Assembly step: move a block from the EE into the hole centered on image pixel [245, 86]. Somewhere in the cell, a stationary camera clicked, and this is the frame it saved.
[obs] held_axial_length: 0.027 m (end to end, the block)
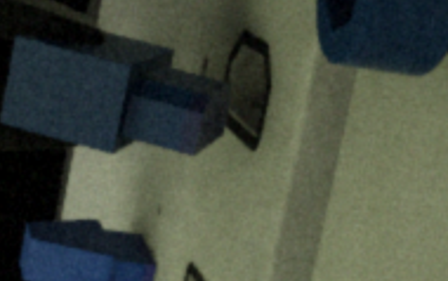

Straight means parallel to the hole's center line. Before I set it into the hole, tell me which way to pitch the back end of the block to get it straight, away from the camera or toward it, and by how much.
Toward the camera by 27°

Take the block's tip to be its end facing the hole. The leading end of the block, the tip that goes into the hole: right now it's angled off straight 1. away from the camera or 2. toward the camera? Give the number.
2

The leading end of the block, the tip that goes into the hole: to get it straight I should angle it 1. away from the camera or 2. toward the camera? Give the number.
1

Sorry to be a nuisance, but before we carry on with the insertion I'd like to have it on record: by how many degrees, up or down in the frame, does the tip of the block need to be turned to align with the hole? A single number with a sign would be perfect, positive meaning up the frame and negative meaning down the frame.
+6°

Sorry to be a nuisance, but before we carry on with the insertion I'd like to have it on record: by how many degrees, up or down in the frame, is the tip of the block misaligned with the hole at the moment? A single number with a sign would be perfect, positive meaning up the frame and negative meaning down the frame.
-6°

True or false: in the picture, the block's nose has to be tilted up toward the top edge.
True

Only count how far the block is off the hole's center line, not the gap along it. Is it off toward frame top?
No

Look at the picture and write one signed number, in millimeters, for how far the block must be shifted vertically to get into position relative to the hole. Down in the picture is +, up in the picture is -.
-5.1 mm

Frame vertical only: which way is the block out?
Toward the bottom

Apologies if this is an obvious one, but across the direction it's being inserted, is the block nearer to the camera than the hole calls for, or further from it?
nearer
